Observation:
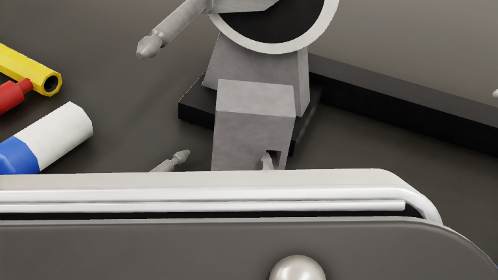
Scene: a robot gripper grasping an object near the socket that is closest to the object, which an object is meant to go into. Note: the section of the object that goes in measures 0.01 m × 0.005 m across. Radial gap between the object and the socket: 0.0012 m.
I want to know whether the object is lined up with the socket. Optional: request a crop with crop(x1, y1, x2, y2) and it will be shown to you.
crop(200, 110, 300, 210)
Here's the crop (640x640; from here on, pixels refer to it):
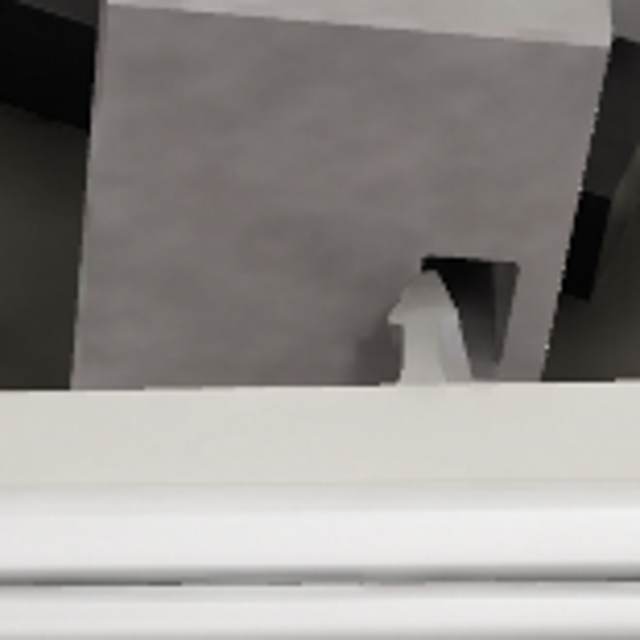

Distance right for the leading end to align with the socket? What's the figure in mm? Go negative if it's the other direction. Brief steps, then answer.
Leading end at (432, 303), socket at (461, 318)
Gap along the axis ≈ 0.6 mm
Pushed straight in, it lands at (432, 297)
Its miss has a component of 27.8 px left
Scale that way ≈ 13.21 px/mm
Offset = 27.8 / 13.21 = 2.1 mm
Final answer: 2.1

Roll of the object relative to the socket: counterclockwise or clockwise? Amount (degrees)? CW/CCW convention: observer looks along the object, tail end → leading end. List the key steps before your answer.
Across its leading end, its midline runs from (415, 305) to (449, 301)
Matched to the socket, that would run from (415, 301) to (450, 305)
So it's rolled about 17° counterclockwise
Final answer: Counterclockwise, 17°

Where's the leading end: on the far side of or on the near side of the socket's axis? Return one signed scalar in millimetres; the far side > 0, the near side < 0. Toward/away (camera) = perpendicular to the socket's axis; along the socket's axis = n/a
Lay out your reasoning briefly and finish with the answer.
Leading end at (432, 303), socket at (461, 318)
Gap along the axis ≈ 0.6 mm
Pushed straight in, it lands at (432, 297)
Its miss has a component of 21.4 px to the near side
Scale that way ≈ 9.63 px/mm
Offset = 21.4 / 9.63 = 2.2 mm
Final answer: -2.2

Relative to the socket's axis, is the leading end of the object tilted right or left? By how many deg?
Right, 1°
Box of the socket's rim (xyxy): [403, 254, 520, 379]
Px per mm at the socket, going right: 13.2
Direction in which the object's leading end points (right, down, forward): [0.02, -0.65, 0.76]
